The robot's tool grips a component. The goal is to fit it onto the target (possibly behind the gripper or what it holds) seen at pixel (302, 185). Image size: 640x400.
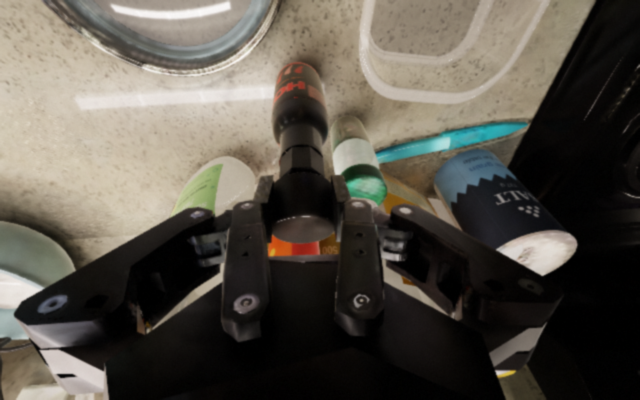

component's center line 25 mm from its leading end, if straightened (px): [302, 223]
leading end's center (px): [301, 190]
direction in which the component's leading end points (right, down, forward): [-0.05, -0.84, 0.53]
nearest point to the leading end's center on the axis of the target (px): [302, 197]
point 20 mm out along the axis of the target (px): [303, 208]
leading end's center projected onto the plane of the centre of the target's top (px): [301, 178]

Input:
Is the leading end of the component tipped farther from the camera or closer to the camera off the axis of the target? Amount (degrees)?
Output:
closer, 15°

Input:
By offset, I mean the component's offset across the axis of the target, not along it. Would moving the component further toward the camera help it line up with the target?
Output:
No

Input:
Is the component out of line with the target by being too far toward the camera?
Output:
Yes
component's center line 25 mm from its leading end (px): [302, 230]
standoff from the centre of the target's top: 11 mm
